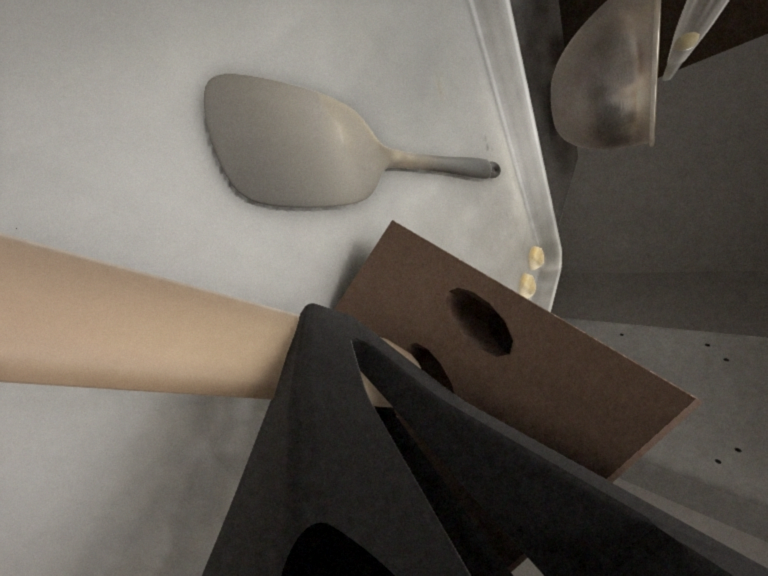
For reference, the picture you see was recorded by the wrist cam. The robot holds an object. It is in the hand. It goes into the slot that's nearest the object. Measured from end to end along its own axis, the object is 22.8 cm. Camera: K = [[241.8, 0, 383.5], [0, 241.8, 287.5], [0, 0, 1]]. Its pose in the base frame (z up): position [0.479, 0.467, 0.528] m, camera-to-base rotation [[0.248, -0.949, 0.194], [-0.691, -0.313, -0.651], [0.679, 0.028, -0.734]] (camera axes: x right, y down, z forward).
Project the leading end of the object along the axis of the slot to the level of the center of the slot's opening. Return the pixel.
(423, 374)
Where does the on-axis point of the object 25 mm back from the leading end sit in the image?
(347, 361)
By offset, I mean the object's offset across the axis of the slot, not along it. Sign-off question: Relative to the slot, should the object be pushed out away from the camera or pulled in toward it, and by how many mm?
In toward the camera, 1.9 mm
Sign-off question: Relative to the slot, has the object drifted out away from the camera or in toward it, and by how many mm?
Out away from the camera, 1.9 mm
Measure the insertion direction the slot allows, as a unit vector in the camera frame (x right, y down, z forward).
[0.69, 0.31, 0.65]
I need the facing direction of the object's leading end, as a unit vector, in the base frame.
[-0.03, -1.00, 0.01]
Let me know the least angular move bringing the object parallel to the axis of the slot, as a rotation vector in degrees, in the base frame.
[0, 0, 1]
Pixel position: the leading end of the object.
(411, 373)
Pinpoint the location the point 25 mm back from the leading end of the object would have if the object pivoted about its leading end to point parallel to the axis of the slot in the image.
(346, 364)
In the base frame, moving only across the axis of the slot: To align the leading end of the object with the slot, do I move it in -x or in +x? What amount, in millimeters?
0.2 mm -x
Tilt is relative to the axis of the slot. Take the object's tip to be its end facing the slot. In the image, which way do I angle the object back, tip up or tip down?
Tip up
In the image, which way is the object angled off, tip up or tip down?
Tip down
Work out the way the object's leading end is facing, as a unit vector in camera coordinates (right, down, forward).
[0.69, 0.34, 0.64]
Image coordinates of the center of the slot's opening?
(428, 377)
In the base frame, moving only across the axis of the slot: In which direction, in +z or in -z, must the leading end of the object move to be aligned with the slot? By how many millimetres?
2.0 mm +z
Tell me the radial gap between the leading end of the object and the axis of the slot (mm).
2.0
